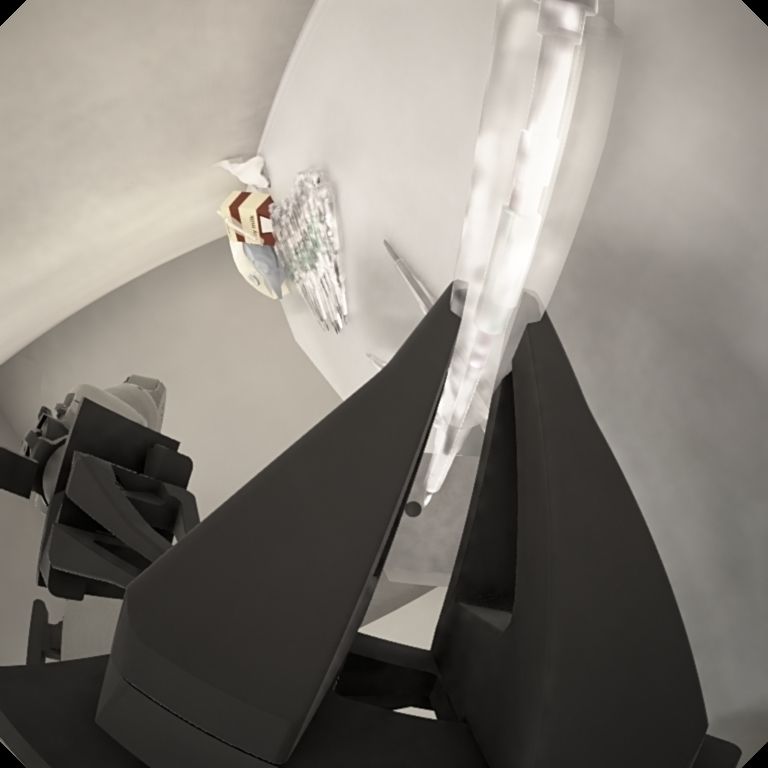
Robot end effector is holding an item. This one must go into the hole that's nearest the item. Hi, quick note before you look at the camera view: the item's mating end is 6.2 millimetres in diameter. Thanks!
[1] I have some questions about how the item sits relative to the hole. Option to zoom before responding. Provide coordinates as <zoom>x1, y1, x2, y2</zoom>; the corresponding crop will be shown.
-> <zoom>370, 440, 470, 540</zoom>
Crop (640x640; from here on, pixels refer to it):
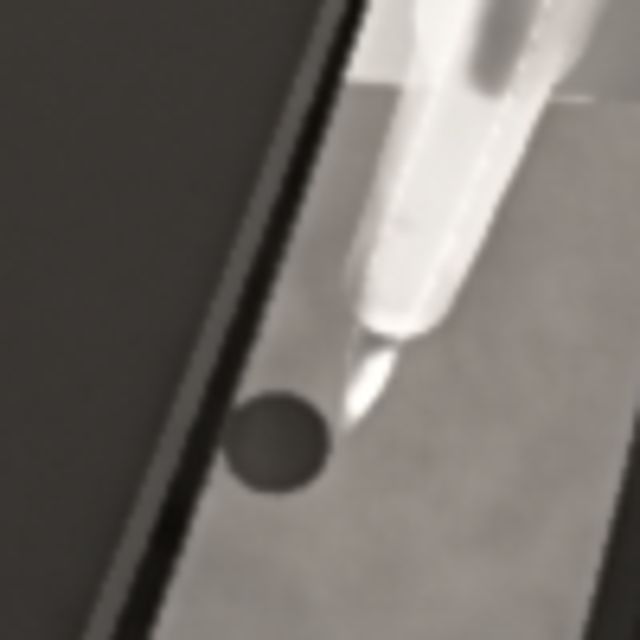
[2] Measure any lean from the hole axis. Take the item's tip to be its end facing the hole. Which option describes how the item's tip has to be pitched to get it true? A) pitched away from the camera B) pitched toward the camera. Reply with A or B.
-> A
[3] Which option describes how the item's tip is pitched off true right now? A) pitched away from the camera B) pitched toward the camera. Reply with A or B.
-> B
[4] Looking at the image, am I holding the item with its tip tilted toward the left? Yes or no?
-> Yes
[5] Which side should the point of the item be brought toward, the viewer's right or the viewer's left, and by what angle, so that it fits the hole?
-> The viewer's right, 5°
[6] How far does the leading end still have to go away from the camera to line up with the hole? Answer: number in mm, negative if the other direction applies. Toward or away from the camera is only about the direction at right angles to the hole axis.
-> 1.4
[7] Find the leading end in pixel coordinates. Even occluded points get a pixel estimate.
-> (352, 399)
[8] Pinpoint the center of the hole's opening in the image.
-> (276, 442)
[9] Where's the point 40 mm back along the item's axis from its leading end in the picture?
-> (479, 71)
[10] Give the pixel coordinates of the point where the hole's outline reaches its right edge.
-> (331, 448)
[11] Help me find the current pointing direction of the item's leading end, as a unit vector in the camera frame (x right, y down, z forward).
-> [-0.05, 0.64, 0.76]
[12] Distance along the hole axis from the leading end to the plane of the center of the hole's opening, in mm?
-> 15.2 mm
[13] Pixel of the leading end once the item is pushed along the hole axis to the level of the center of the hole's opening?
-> (341, 469)
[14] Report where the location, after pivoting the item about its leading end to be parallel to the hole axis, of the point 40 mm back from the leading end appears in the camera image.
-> (395, 121)
